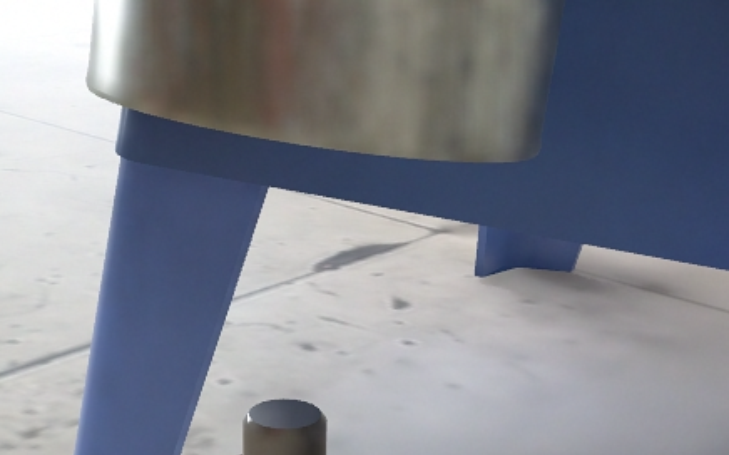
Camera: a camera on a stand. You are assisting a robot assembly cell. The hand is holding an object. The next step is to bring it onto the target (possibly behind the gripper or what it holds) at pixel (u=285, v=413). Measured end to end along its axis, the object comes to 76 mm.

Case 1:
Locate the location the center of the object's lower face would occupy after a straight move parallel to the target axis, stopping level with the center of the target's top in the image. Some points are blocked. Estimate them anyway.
x=312, y=392
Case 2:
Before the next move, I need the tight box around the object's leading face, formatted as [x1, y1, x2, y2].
[85, 77, 539, 163]
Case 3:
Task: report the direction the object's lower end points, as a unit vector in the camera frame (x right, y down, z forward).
[-0.15, 0.94, 0.30]
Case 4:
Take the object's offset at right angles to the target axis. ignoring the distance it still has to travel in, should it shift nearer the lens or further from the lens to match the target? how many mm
nearer the lens, 7 mm
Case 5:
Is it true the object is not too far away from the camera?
No
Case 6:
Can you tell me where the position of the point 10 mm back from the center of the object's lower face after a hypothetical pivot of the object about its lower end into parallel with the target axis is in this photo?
x=317, y=38
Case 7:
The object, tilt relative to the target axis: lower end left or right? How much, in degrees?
Left, 7°
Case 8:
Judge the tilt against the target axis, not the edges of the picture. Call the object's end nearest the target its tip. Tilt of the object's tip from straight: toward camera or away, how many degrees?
Toward, 6°
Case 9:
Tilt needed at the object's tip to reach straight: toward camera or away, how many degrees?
Away, 6°
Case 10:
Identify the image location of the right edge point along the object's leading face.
x=537, y=149
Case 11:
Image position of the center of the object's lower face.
x=316, y=116
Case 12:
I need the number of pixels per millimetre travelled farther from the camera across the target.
3.0
